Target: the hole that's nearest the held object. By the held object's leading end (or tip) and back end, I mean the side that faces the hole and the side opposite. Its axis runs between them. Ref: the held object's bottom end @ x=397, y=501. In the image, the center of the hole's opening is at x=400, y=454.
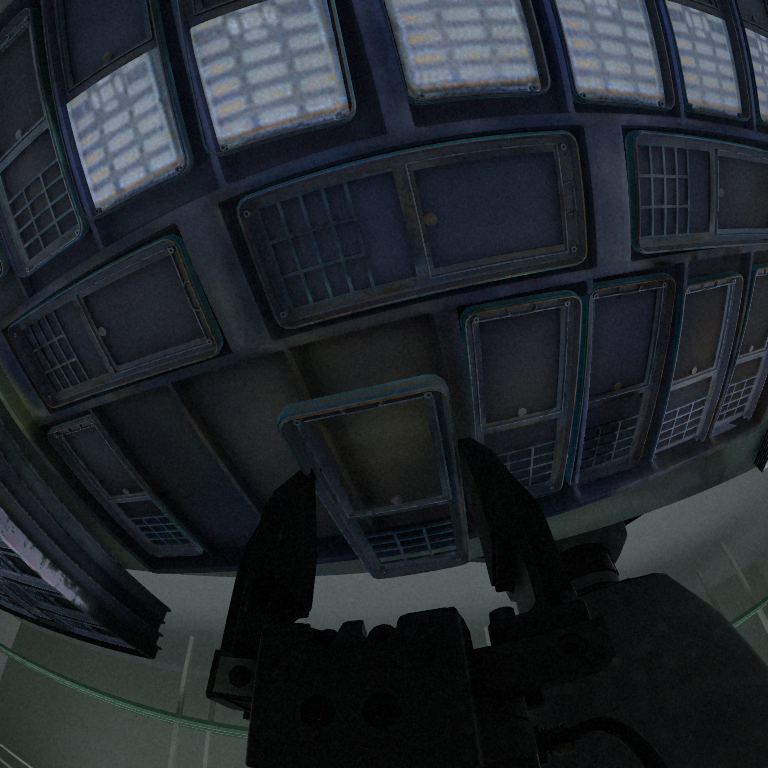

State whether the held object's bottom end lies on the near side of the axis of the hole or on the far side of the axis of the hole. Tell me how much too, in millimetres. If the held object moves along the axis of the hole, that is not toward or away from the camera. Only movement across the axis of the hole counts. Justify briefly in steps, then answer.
Leading end at x=397, y=501, hole at x=400, y=454
Gap along the axis ≈ 32.3 mm
Pushed straight in, it lands at x=392, y=450
Its miss has a component of 4.6 px to the near side
Scale that way ≈ 1.46 px/mm
Offset = 4.6 / 1.46 = 3.2 mm
Answer: near side, 3.2 mm
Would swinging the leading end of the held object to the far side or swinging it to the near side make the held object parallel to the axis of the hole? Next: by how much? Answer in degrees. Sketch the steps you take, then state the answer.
If it were straight, the held object would be seen about 51° from end-on
It's seen about 56° from end-on
Its back end leans 56 - 51 = 5° to the far side, so its leading end points to the near side
Answer: far side, 5 degrees
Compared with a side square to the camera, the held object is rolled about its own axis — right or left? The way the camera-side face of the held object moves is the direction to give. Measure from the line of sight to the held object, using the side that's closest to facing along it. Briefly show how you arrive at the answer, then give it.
Across its leading end, its midline runs from x=337, y=511 to x=460, y=488
Square to the camera, that would run from x=334, y=506 to x=460, y=493
So it's rolled about 8° left
Answer: left
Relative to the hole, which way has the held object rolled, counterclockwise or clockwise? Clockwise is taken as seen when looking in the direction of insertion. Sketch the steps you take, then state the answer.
Across its leading end, its midline runs from x=337, y=511 to x=460, y=488
Matched to the hole, that would run from x=337, y=512 to x=460, y=487
So it's rolled about 2° clockwise
Answer: clockwise
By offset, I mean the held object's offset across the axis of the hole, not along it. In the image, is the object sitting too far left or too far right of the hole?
Left
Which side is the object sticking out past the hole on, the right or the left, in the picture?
left
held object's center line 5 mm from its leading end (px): x=398, y=510
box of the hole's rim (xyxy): [288, 308, 473, 540]
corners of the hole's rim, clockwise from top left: x=288, y=348, x=432, y=308, x=473, y=519, x=380, y=540
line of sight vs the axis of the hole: 44 degrees
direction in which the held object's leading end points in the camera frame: [-0.06, -0.61, 0.79]
